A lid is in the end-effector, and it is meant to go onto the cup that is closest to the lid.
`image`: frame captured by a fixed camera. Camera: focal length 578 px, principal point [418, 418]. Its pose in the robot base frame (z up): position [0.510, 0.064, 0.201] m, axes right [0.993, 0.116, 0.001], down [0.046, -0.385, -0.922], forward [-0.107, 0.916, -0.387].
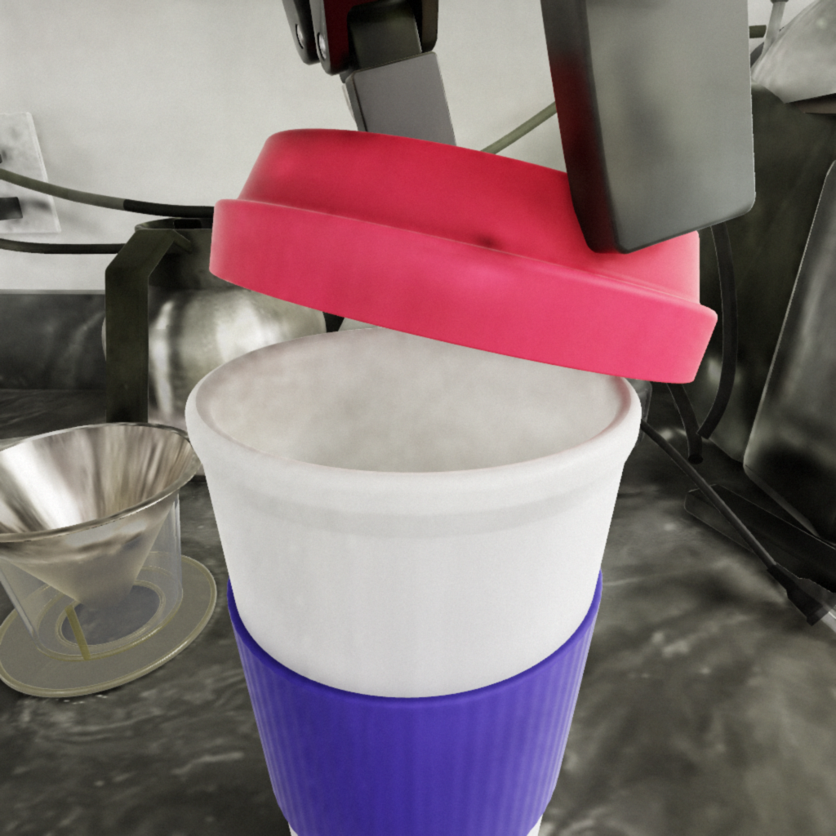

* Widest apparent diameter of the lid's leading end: 495 px
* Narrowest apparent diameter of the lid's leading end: 35 px

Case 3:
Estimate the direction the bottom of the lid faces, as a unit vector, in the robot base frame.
[-0.20, -0.17, -0.97]
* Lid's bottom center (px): [450, 318]
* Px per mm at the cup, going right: 4.8

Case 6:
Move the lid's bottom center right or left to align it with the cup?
Left

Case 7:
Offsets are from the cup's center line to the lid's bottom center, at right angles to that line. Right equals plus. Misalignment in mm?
7.4 mm

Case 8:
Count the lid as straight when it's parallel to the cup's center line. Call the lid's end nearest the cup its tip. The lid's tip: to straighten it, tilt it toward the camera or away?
Away, by 9°.

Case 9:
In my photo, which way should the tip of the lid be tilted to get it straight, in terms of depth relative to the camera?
Away from the camera
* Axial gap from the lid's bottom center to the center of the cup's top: 12.6 mm
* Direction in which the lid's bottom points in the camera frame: [-0.22, 0.95, 0.24]
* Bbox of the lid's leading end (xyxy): [209, 268, 692, 383]

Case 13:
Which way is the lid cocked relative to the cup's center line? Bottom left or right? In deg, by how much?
Left, 12°

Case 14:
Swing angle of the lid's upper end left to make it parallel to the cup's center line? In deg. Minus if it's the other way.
+12

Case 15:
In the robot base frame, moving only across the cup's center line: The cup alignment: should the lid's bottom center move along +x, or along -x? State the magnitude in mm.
-x, 7.5 mm
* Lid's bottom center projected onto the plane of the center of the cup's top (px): [449, 379]
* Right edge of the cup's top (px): [631, 378]
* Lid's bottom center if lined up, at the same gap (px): [413, 316]
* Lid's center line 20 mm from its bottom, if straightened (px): [453, 210]
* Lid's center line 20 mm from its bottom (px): [475, 213]

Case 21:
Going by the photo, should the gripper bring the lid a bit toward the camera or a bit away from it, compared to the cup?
A bit away from the camera, 1.8 mm.
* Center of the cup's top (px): [413, 376]

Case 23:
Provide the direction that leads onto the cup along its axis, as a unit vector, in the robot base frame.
[0.00, 0.00, -1.00]
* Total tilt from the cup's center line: 15°
